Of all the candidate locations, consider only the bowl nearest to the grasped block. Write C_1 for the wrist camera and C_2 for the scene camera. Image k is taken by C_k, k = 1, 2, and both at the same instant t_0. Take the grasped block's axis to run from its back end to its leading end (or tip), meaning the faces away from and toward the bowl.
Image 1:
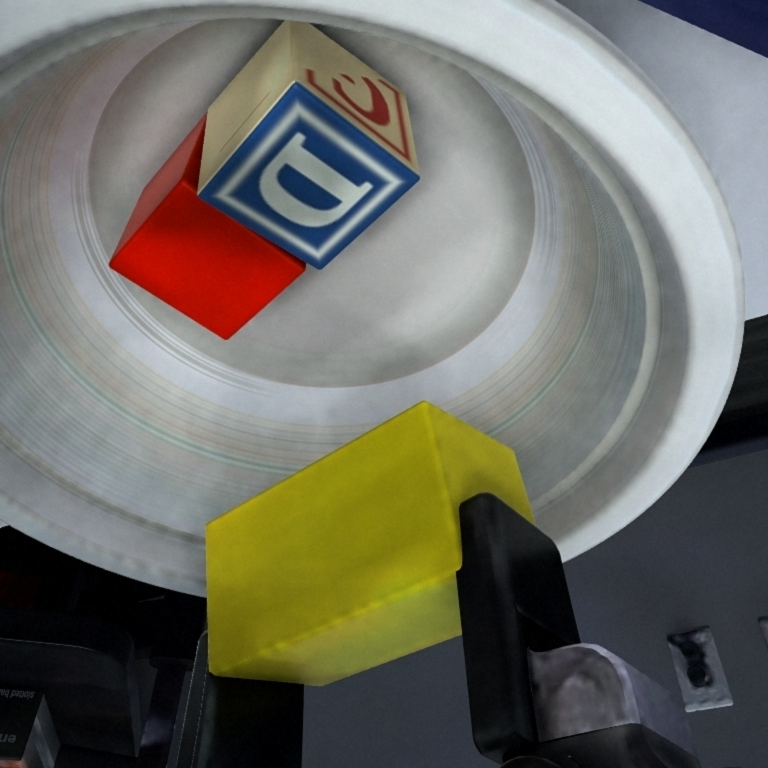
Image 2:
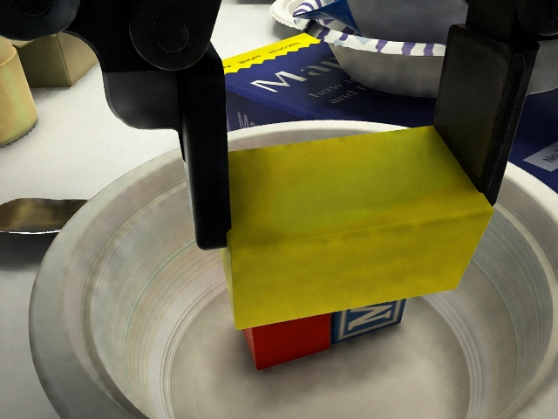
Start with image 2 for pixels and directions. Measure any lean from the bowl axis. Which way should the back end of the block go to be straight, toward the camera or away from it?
Away from the camera, by 13.0°.
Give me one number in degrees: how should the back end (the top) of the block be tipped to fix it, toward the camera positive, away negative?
-13.0°
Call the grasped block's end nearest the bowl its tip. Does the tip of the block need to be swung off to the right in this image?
Yes.
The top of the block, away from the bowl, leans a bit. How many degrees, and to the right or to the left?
5.5° to the right
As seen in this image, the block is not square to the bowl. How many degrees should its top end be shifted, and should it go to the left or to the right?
5.5 degrees, to the left
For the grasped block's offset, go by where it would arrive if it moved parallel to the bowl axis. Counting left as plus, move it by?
5.5 mm
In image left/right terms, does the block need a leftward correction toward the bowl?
Yes
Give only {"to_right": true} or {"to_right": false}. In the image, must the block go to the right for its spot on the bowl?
{"to_right": false}
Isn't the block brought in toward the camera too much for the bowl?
Yes
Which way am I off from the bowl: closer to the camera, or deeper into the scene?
Closer to the camera.
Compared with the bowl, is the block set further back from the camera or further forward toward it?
Further forward
